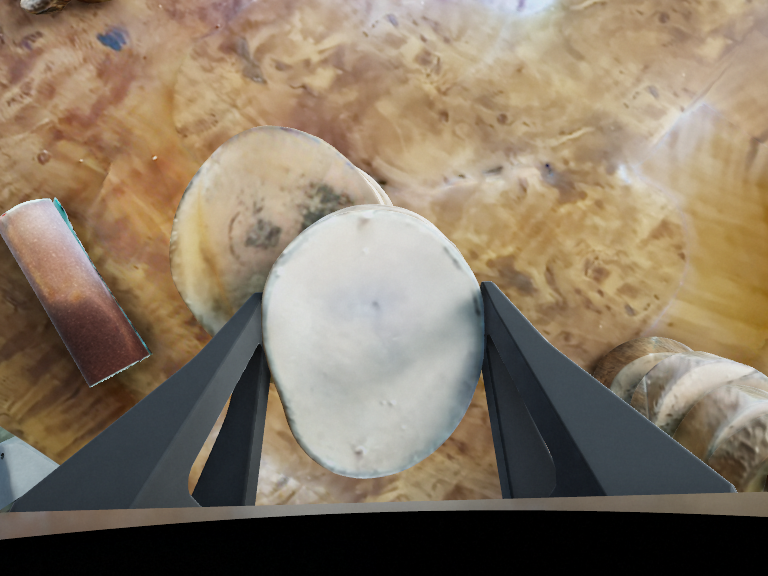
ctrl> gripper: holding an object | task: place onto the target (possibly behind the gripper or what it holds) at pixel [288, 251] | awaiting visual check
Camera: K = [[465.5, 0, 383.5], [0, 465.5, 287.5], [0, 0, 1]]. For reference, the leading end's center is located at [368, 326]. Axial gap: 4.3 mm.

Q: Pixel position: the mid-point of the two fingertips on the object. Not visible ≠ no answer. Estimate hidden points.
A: [372, 301]
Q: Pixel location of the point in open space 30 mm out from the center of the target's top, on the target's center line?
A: [264, 249]
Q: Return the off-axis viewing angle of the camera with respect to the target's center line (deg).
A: 12
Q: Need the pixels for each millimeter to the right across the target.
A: 3.1
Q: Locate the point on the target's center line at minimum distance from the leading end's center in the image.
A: [285, 251]
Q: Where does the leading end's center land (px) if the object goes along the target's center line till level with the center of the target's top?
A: [369, 324]
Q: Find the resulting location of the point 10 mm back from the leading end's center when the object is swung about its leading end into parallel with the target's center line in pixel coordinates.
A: [367, 330]
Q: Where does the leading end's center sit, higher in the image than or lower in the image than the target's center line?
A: lower
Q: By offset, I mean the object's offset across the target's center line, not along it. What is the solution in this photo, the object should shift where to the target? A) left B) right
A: A
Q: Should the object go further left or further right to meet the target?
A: left
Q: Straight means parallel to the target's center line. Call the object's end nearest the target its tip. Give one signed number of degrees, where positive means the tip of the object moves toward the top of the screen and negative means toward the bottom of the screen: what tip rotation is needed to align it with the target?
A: -4
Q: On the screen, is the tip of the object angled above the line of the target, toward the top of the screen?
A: Yes
